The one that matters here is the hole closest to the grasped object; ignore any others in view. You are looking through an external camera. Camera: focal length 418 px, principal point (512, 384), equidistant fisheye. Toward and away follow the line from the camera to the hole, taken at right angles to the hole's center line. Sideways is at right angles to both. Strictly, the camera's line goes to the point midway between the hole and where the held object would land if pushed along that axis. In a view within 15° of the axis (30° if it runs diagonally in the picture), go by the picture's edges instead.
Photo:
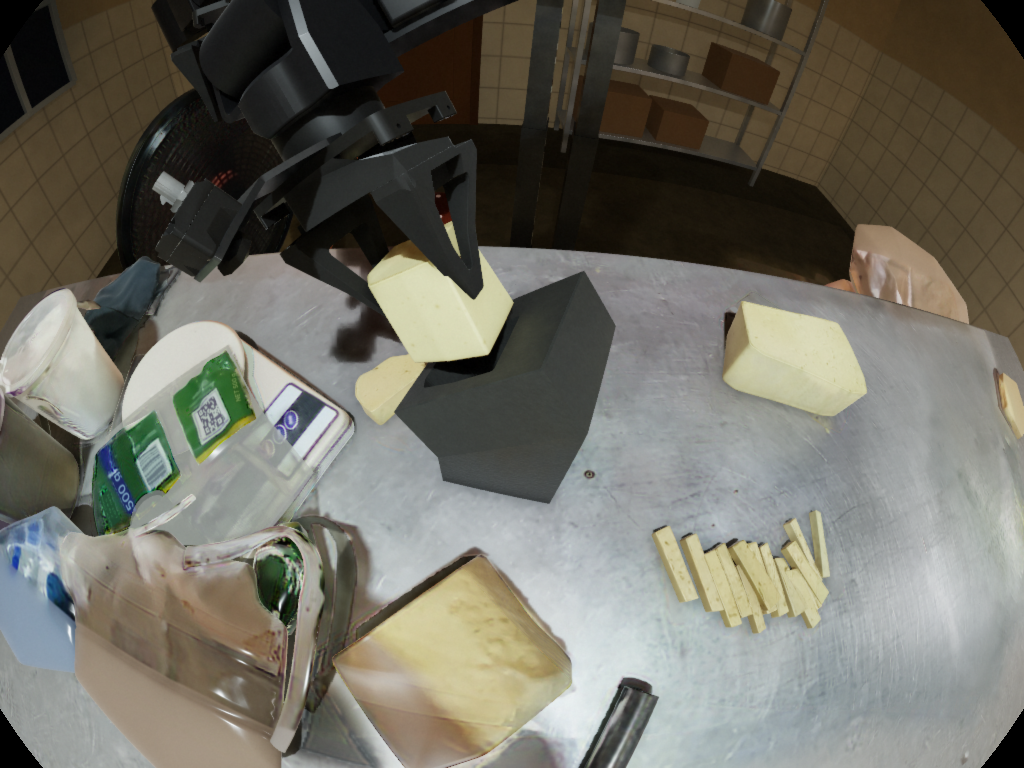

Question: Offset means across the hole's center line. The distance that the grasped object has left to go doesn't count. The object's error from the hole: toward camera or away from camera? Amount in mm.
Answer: Away from camera, 7.4 mm.

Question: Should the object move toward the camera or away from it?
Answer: toward

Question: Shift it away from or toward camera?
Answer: Toward

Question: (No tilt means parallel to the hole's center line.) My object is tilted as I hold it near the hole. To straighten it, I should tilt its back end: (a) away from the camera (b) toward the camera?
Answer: a

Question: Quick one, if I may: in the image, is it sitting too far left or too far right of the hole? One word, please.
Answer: right

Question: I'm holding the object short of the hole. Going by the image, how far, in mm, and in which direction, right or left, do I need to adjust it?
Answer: 3.6 mm, left

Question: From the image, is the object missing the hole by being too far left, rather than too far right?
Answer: No

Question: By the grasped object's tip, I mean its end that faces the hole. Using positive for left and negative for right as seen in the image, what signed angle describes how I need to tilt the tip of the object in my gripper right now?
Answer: -6°

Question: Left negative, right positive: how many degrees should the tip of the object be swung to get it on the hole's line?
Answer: 6°
